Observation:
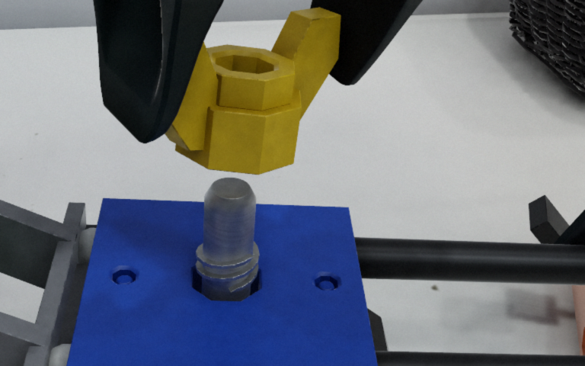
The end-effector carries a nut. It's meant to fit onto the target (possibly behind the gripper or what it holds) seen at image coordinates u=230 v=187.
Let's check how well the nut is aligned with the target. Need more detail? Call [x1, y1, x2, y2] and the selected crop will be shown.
[100, 0, 360, 260]
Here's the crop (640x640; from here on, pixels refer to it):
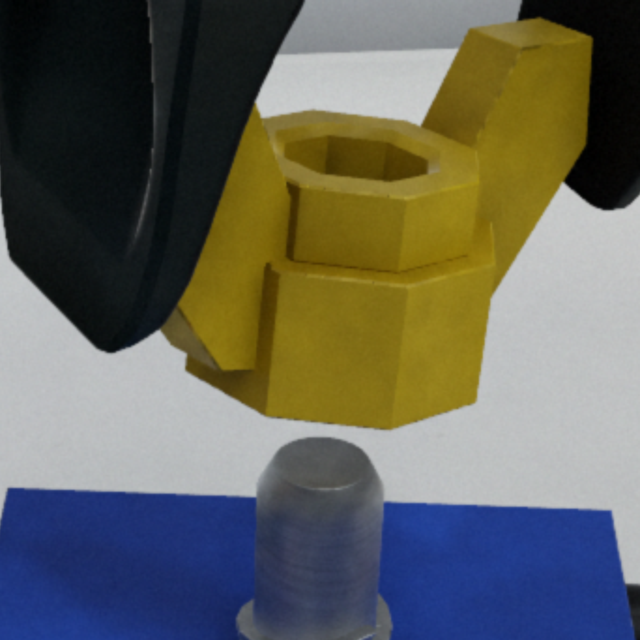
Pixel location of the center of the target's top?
x=321, y=461
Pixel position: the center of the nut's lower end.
x=332, y=367
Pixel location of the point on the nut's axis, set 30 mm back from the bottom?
x=360, y=125
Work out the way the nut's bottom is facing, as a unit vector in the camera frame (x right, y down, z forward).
[-0.13, 0.90, 0.43]
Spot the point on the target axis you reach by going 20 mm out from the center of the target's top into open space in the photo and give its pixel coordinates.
x=328, y=321
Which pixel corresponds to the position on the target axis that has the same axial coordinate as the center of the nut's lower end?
x=326, y=352
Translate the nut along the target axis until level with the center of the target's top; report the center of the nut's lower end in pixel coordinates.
x=327, y=477
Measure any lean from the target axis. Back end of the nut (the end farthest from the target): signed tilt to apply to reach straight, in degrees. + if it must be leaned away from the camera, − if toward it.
-7°
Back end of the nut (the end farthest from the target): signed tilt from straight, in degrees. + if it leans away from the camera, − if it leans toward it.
7°
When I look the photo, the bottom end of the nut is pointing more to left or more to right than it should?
left
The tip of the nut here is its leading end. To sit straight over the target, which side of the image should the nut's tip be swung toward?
Right
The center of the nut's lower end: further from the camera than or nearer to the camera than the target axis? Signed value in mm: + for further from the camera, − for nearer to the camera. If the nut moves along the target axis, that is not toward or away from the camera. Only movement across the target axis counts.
-3.5
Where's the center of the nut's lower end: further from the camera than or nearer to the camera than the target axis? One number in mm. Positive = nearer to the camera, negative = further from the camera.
3.5
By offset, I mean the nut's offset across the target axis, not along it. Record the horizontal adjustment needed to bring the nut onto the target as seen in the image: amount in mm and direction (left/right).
0.8 mm left
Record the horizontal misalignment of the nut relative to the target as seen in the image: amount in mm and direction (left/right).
0.8 mm right
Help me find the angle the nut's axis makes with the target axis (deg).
8°
